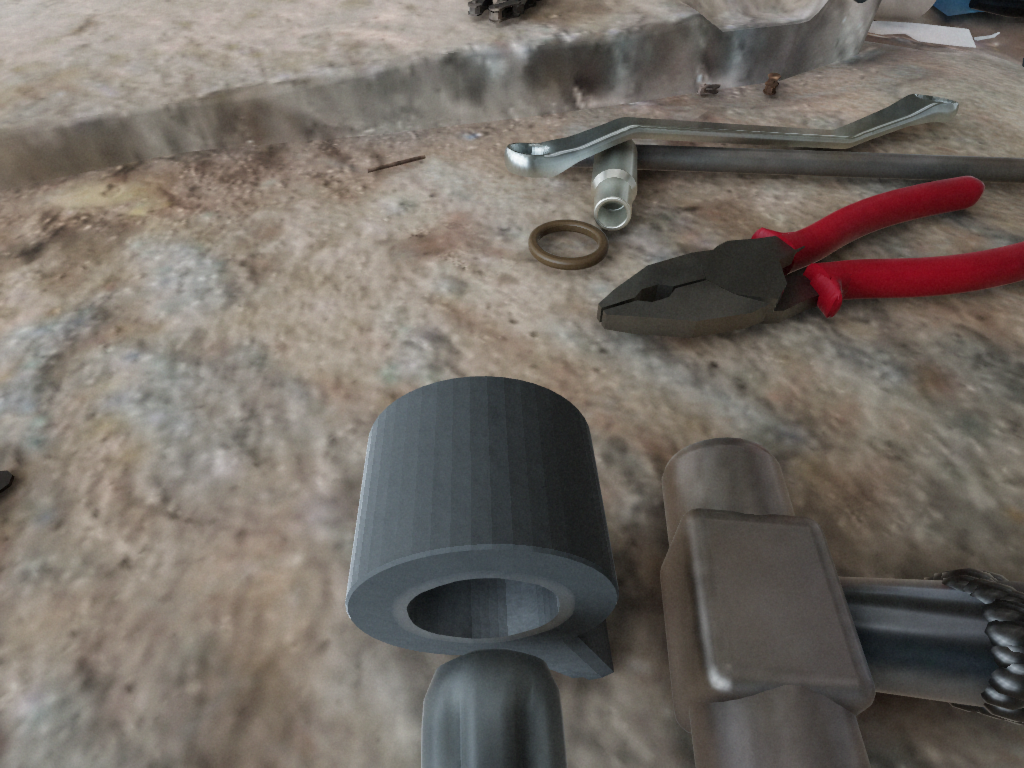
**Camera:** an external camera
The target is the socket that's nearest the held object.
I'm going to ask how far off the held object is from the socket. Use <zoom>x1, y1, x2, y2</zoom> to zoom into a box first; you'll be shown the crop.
<zoom>360, 468, 660, 768</zoom>
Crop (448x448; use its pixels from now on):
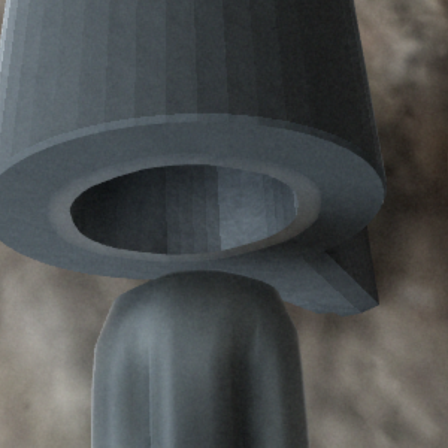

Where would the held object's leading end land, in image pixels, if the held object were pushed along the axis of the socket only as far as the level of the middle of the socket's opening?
[193, 222]

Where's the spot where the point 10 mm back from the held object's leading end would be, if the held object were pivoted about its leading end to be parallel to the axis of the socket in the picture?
[197, 390]

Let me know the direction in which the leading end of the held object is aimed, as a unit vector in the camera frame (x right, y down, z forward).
[-0.07, -0.72, 0.69]

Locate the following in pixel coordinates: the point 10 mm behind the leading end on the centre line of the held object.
[199, 389]

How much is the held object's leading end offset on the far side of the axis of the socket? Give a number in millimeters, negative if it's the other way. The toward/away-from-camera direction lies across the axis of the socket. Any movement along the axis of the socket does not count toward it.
3

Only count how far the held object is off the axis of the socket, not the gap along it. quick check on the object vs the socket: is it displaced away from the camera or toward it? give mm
away from the camera, 3 mm

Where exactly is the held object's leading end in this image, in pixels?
[194, 285]

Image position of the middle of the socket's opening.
[185, 213]

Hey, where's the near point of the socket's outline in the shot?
[183, 164]

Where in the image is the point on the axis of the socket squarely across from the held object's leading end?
[186, 277]

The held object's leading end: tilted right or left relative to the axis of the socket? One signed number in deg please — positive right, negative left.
-1

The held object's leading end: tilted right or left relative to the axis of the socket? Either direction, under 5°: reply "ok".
ok

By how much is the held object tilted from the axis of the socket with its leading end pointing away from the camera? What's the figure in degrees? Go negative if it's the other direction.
1

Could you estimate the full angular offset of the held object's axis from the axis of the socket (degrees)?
2
